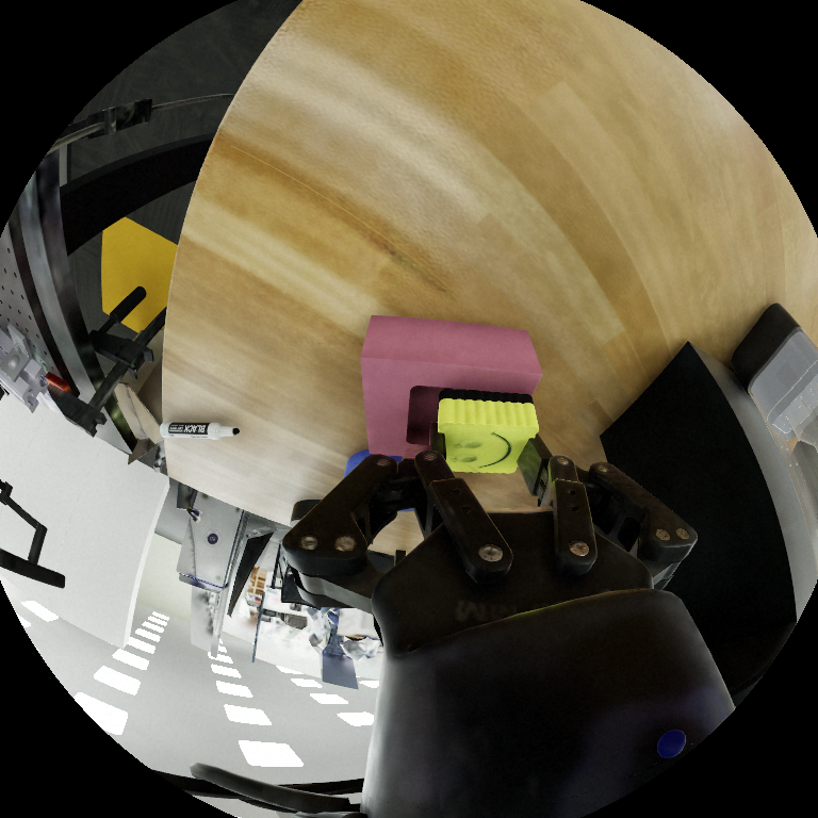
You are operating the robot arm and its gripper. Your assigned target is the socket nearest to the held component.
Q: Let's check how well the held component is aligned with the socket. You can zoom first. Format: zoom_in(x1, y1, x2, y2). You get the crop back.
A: zoom_in(360, 260, 670, 570)
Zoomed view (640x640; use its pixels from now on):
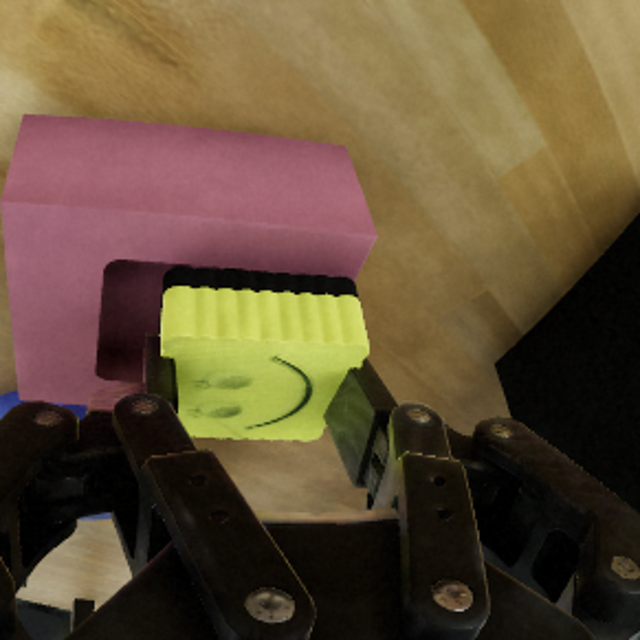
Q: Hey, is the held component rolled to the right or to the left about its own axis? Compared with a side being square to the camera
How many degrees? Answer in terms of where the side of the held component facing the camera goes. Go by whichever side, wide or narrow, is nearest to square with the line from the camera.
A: Right, 12.5°
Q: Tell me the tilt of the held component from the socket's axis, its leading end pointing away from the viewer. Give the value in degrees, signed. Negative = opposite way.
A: -0.2
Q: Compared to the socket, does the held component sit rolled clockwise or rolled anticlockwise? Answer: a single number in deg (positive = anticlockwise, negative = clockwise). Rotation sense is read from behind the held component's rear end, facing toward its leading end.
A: 3.8
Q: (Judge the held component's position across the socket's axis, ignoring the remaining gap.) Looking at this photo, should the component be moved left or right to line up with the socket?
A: It should be moved left.
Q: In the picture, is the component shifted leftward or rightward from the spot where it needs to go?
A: It's shifted rightward.
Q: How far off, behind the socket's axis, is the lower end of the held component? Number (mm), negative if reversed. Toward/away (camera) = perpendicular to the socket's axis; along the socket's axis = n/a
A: -1
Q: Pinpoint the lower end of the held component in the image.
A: [248, 330]
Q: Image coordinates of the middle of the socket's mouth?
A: [197, 333]
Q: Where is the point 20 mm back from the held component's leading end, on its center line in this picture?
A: [252, 391]
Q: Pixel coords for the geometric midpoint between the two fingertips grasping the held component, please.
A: [248, 368]
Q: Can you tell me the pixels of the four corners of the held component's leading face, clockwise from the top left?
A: [163, 264], [359, 275], [311, 381], [153, 375]
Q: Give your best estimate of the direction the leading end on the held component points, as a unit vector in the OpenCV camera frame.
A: [0.08, -0.78, 0.62]
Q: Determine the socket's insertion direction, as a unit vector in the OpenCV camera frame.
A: [0.05, -0.78, 0.63]
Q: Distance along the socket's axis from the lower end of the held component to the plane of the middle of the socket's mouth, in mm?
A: 1 mm
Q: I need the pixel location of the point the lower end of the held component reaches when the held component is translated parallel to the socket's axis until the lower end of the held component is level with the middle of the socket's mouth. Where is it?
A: [247, 326]
